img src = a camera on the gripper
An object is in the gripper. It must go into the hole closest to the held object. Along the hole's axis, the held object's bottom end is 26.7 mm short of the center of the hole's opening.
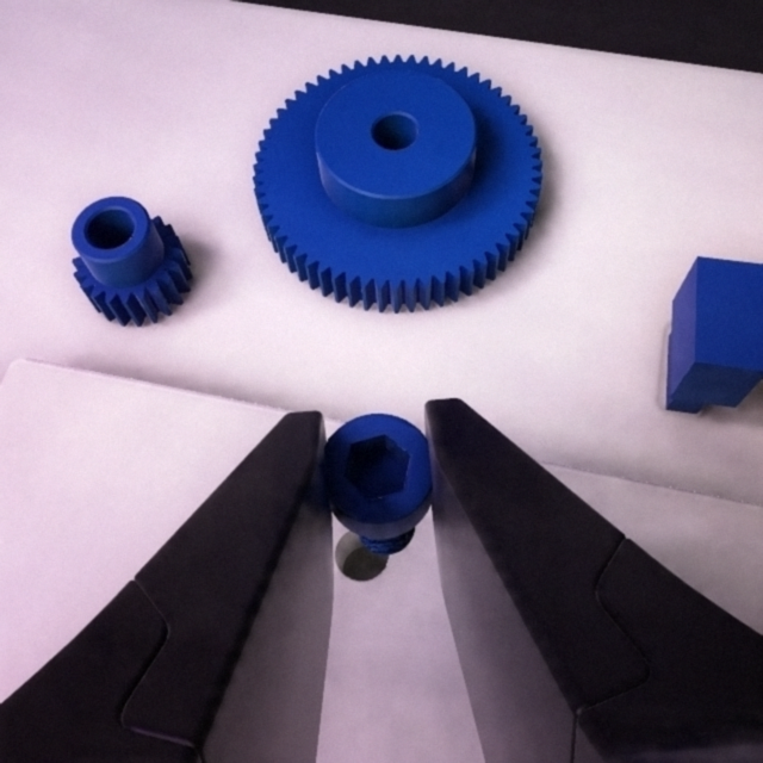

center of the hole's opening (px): (362,553)
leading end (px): (386,526)
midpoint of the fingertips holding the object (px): (365,446)
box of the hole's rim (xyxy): [335, 527, 388, 580]
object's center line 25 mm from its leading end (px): (378,475)
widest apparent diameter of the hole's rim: 53 px
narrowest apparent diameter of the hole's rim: 51 px
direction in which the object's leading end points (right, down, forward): [0.04, 0.39, 0.92]
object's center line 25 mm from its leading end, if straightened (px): (378,471)
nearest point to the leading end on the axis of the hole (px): (350,512)
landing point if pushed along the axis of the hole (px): (391,565)

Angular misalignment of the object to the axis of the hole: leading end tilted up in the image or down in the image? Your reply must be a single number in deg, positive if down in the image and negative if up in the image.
-1

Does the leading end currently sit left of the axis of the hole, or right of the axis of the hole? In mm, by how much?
right, 5.0 mm

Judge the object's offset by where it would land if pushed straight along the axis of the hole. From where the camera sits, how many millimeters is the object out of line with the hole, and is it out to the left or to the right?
5.0 mm, to the right

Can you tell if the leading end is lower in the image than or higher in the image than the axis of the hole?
lower

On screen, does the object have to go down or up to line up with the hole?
Up

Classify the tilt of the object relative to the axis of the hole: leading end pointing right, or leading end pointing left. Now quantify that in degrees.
0°

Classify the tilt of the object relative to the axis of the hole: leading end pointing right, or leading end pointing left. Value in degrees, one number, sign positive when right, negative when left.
0
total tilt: 1°
